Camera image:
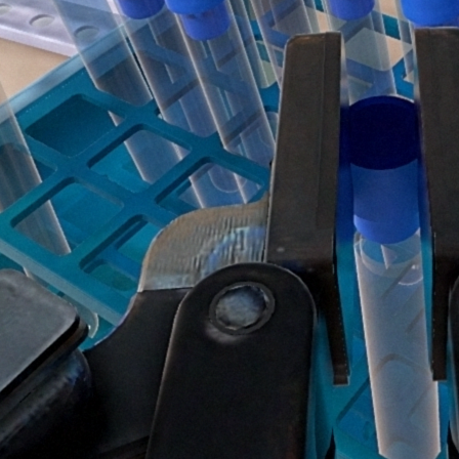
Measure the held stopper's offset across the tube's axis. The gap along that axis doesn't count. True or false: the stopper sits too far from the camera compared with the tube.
False
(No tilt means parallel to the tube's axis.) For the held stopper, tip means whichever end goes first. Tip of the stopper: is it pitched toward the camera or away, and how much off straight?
Away, 6°
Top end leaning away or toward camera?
toward
